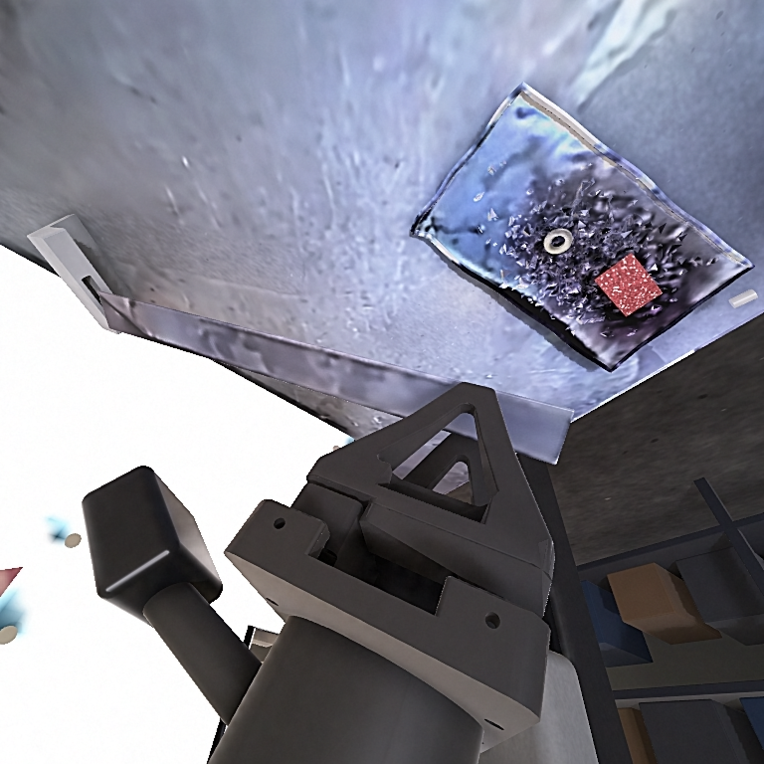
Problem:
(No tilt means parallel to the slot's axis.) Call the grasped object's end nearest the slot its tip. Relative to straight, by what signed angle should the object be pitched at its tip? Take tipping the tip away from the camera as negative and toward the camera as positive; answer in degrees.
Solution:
-9°
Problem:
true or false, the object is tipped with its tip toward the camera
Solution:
true
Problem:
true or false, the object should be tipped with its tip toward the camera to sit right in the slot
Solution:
false
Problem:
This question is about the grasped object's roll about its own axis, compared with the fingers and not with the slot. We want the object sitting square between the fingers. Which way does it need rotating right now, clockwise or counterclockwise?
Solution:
It needs rotating counterclockwise, by 17°.
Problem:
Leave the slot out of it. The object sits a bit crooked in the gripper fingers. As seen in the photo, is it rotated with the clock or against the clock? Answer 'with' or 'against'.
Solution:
with
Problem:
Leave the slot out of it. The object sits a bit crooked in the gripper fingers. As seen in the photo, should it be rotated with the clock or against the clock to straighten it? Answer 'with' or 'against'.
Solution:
against
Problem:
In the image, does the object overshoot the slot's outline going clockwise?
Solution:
Yes.
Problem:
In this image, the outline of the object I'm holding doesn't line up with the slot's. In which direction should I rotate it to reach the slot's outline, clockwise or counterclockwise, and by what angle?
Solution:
Counterclockwise, 19°.
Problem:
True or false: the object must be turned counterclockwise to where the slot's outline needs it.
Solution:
True
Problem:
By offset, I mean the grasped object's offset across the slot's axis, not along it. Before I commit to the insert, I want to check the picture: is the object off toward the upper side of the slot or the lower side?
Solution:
It's off toward the lower side in the picture.
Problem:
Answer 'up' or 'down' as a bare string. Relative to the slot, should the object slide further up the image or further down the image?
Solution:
up
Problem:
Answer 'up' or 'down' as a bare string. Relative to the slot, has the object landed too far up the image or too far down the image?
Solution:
down
